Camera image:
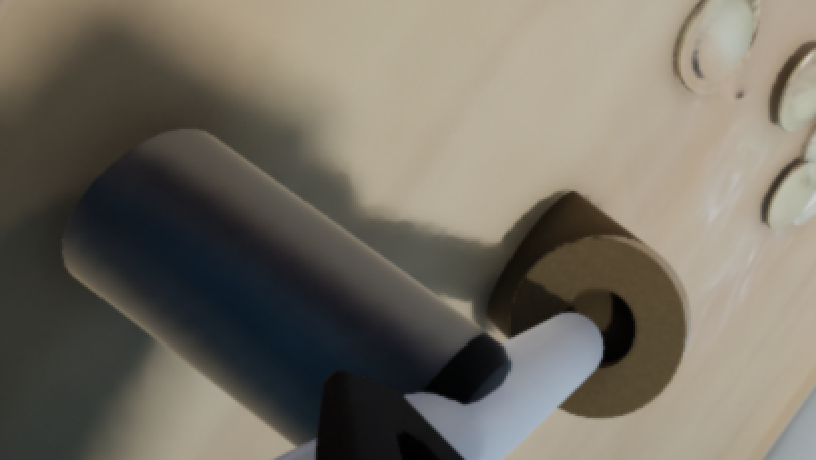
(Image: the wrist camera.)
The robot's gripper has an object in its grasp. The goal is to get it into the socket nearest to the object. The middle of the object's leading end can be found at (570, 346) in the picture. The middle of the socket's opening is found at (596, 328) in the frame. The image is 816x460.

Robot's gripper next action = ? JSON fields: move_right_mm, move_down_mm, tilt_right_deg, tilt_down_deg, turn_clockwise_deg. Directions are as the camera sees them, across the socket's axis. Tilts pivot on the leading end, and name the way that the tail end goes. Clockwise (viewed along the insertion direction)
{"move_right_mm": 8.9, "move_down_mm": -6.3, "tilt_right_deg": 0, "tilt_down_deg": 1, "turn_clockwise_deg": 0}
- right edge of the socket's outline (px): (635, 329)
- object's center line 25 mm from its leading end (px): (554, 358)
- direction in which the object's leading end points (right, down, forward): [0.15, 0.01, 0.99]
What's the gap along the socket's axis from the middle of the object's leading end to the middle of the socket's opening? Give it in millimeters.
Can't tell exactly from nearly end-on: roughly 0 to 28 mm. A look from the side would help.
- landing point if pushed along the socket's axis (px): (572, 345)
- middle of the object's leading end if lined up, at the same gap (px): (594, 329)
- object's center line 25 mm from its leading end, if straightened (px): (554, 359)
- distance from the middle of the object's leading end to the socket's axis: 11 mm
